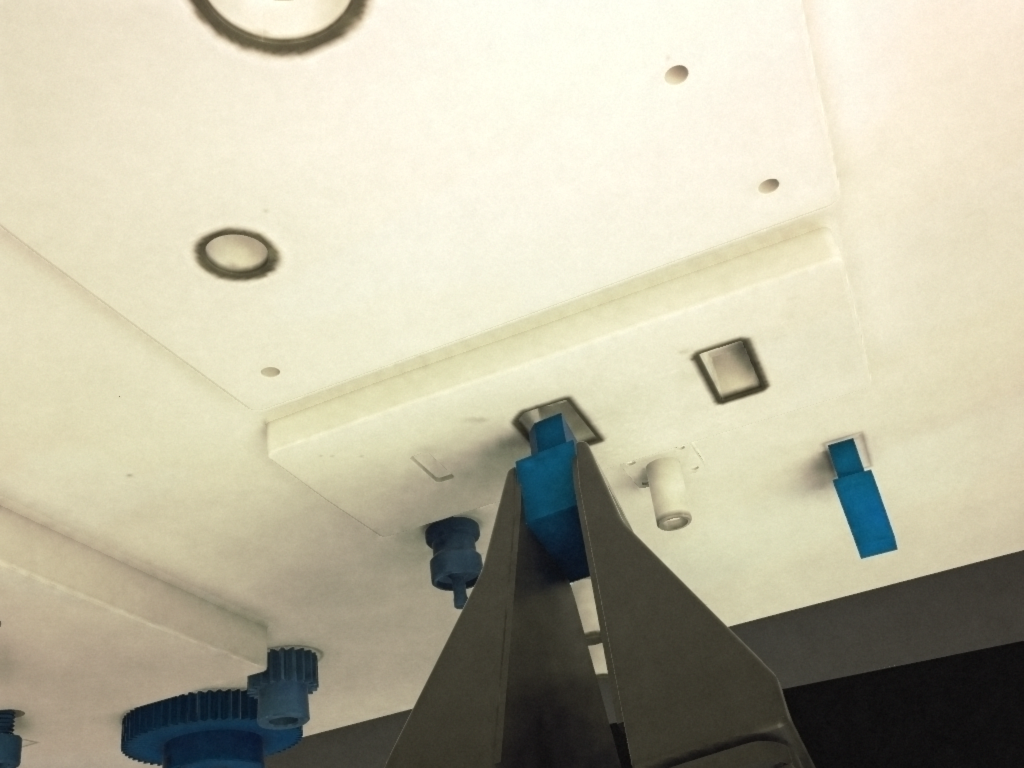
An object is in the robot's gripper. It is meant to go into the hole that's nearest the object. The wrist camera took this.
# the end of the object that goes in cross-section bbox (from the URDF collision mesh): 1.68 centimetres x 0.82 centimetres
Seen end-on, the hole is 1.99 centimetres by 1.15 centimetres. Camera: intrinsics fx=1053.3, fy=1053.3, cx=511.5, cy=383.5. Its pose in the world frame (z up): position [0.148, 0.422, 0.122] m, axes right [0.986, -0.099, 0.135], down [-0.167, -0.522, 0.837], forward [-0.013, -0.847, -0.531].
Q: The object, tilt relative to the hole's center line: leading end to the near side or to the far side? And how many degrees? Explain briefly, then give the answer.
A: If it were straight, the object would be seen about 62° from end-on
It's seen about 46° from end-on
Its rear end leans 62 - 46 = 16° to the near side, so its leading end points to the far side
Answer: far side, 16°
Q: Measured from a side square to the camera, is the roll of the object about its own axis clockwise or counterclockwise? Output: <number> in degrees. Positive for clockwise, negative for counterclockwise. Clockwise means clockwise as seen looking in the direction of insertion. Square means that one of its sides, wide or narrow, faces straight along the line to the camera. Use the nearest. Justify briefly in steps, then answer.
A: Across its leading end, its midline runs from (540, 451) to (576, 438)
Square to the camera, that would run from (539, 448) to (577, 441)
So it's rolled about 15° counterclockwise
Answer: -15
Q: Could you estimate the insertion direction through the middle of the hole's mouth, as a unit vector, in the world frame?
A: [0.00, 0.00, -1.00]
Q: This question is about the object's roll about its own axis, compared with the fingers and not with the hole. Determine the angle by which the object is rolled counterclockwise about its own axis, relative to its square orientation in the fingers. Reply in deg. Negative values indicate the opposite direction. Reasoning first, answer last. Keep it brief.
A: Across its leading end, its midline runs from (540, 451) to (576, 438)
Square in the fingers, that would run from (540, 452) to (576, 438)
So it's rolled about 2° clockwise
Answer: -2
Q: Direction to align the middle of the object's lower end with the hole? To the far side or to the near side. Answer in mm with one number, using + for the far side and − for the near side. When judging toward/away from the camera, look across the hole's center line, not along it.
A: -0.1
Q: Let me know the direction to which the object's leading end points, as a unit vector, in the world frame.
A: [0.01, -0.26, -0.96]
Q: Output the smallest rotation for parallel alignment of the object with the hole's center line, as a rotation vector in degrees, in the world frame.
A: [15, 1, 0]
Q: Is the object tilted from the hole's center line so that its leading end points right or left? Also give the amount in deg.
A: 0°
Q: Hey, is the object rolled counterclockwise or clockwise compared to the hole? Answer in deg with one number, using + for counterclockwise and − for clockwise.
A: -1
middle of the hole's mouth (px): (556, 429)
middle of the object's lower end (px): (558, 445)
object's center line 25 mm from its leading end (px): (574, 540)
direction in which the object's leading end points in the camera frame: [-0.09, -0.67, 0.74]
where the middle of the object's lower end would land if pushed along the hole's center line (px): (555, 429)
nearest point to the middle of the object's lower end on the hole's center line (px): (559, 444)
